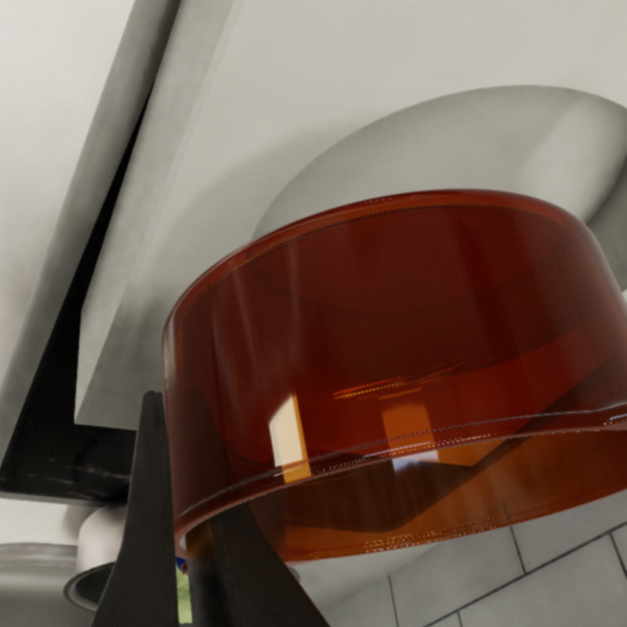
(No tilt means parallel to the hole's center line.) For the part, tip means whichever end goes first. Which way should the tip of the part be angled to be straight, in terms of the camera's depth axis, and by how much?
Away from the camera, 12°
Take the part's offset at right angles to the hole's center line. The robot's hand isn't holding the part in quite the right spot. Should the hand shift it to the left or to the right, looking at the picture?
It should shift it to the right.
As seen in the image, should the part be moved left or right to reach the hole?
Right
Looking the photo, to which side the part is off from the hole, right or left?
Left
